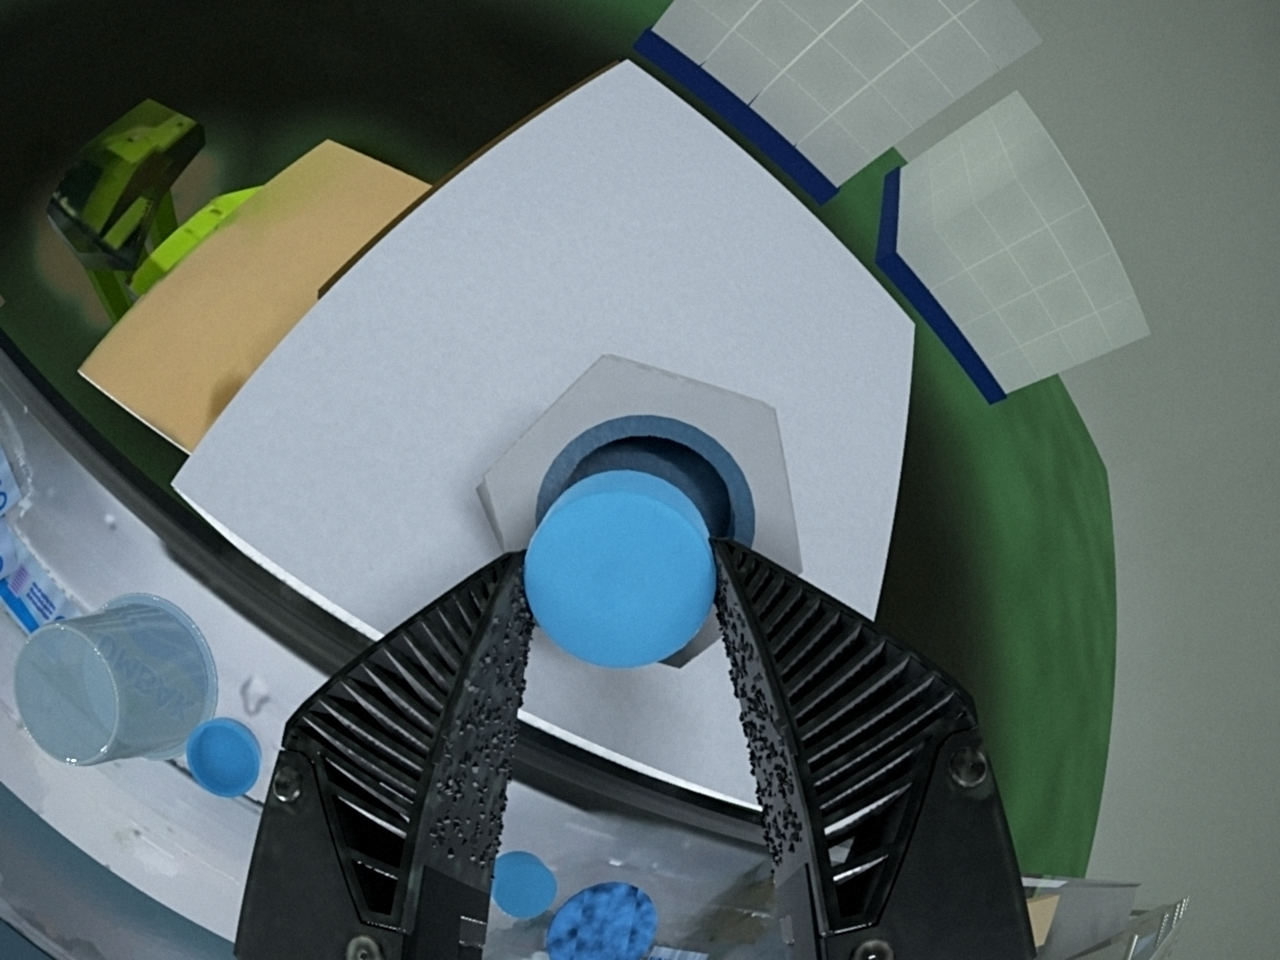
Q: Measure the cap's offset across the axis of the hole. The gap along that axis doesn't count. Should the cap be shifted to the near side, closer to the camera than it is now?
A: Yes

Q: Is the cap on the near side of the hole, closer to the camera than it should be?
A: No

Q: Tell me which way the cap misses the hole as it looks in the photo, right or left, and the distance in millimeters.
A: Left, 2.8 millimeters

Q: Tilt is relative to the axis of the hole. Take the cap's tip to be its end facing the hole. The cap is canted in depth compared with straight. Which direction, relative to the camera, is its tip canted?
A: Away from the camera

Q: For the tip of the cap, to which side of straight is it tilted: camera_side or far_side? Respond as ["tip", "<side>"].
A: ["tip", "far_side"]
